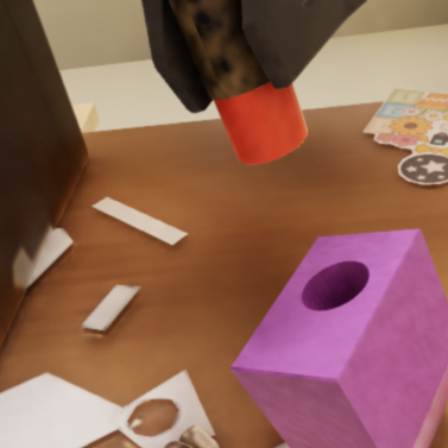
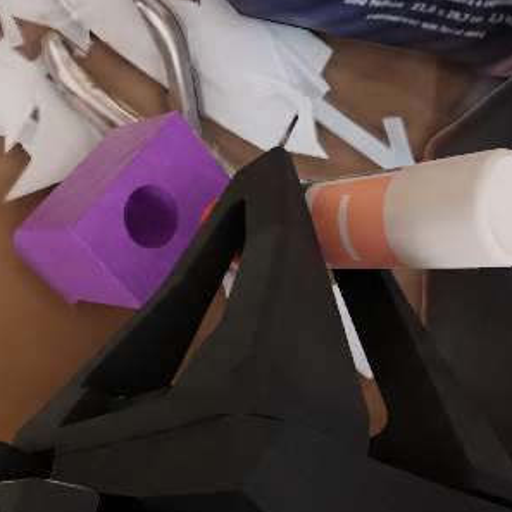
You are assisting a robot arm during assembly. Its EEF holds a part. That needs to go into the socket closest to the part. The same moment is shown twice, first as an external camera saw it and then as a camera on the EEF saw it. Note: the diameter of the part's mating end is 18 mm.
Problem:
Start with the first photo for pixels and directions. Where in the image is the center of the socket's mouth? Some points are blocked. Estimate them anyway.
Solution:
(334,285)

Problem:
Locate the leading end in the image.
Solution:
(273,147)

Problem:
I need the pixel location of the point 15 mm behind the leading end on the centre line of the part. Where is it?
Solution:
(248,81)

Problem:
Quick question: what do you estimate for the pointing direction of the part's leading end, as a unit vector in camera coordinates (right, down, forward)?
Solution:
[0.35, 0.73, 0.59]

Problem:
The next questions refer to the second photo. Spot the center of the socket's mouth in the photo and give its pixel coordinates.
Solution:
(151,216)

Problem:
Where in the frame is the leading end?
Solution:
(227,230)

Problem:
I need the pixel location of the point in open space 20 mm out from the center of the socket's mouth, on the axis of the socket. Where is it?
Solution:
(192,213)

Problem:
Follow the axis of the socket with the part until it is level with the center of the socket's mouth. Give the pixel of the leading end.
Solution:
(145,232)

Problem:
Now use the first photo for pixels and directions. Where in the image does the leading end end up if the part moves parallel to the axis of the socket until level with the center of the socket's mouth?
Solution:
(337,272)

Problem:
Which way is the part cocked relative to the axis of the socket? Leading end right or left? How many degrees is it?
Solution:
7° left

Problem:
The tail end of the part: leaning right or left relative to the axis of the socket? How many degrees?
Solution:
7° right

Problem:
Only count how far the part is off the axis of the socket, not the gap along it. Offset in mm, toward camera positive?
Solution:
-4.9 mm

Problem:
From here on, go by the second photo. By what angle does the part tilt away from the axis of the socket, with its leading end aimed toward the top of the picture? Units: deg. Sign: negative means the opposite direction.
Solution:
0

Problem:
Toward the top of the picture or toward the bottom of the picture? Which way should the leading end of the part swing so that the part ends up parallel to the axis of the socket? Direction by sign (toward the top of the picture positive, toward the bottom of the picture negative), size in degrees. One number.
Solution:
0

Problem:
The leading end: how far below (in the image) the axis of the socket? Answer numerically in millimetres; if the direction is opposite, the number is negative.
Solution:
4.7

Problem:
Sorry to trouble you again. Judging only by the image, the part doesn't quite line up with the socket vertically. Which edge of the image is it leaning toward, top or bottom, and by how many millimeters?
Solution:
Bottom, 4.7 mm
